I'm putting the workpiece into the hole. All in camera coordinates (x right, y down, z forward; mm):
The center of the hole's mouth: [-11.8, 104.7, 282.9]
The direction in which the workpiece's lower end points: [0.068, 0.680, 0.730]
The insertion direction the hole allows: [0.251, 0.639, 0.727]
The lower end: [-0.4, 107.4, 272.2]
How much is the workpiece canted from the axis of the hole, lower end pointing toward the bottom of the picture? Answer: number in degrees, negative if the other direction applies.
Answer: 2
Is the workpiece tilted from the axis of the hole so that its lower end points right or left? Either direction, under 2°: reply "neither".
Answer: Left
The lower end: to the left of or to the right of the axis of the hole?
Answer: Right
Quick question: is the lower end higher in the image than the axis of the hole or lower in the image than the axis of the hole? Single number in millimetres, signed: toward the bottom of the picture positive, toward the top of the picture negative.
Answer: 9.1
